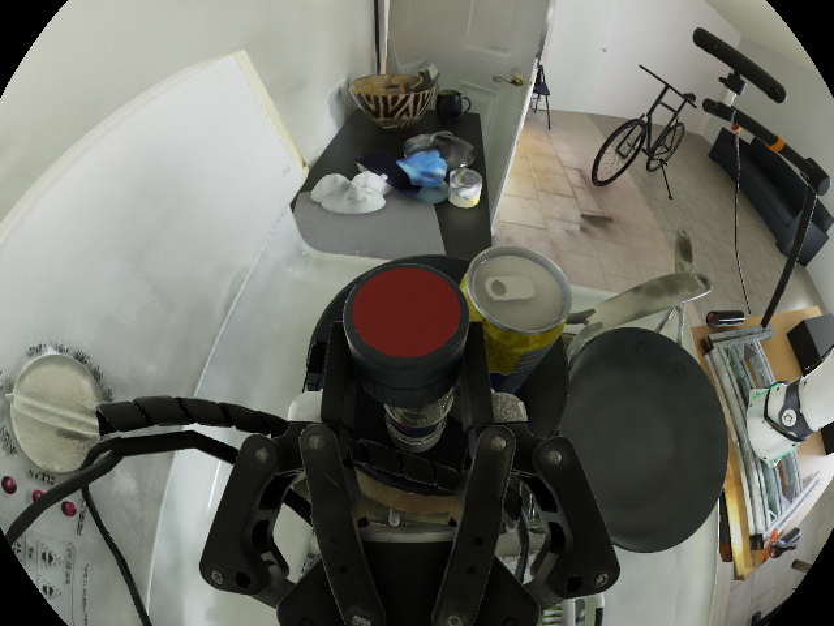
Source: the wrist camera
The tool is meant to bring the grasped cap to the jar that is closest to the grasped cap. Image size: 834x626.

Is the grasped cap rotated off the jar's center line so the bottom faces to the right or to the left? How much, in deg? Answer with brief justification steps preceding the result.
Bottom at [407, 356]
30 mm back along its center line: [406, 315]
If it were straight, that would be at [406, 315]
The difference has a component of 0.5 px to the left
At about 3.1 px/mm, that's 0.5 / 3.1 = 0.2 mm
Its top leans asin(0.2 / 30) = 0° that way
Answer: 0 deg
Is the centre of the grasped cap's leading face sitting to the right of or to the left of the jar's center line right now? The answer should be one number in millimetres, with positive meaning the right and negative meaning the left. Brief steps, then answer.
Bottom at [407, 356], jar at [418, 383]
Gap along the axis ≈ 42.0 mm
Pushed straight on, it lands at [408, 391]
Its miss has a component of 10.1 px to the left
Scale that way ≈ 1.92 px/mm
Offset = 10.1 / 1.92 = 5.3 mm
Answer: -5.3
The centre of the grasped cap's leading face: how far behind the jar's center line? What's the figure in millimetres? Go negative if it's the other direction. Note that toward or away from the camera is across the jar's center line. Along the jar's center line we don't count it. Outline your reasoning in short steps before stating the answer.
Bottom at [407, 356], jar at [418, 383]
Gap along the axis ≈ 42.0 mm
Pushed straight on, it lands at [408, 391]
Its miss has a component of 8.7 px toward the viewer
Scale that way ≈ 1.78 px/mm
Offset = 8.7 / 1.78 = 4.9 mm
Answer: -4.9
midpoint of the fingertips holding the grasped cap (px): [407, 329]
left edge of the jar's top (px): [386, 382]
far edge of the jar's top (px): [418, 355]
